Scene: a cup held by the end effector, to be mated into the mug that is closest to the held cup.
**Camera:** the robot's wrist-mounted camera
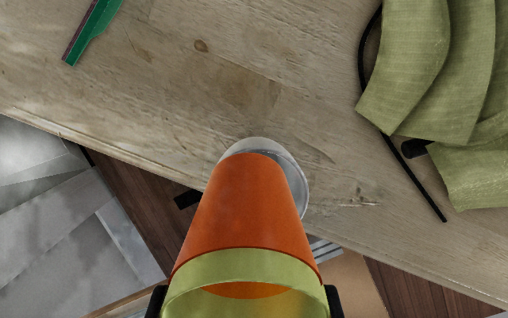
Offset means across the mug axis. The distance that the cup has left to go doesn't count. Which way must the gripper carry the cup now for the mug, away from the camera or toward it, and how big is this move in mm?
Away from the camera, 23.4 mm.
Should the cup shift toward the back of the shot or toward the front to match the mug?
Toward the back
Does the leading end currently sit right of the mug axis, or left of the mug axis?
Left
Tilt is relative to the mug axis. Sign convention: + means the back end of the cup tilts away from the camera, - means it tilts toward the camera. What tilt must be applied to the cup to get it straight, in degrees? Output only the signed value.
-19
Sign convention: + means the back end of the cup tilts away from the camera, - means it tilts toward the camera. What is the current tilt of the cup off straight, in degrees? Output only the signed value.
+19
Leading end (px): (248, 182)
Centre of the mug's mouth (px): (257, 197)
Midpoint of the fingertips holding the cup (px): (246, 276)
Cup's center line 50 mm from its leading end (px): (246, 234)
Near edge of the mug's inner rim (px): (257, 150)
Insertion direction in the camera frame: [0.00, -0.27, 0.96]
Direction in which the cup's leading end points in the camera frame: [-0.01, -0.57, 0.82]
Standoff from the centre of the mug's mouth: 21.8 mm
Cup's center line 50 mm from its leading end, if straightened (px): (246, 212)
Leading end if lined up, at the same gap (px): (258, 209)
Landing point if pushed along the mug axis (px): (248, 173)
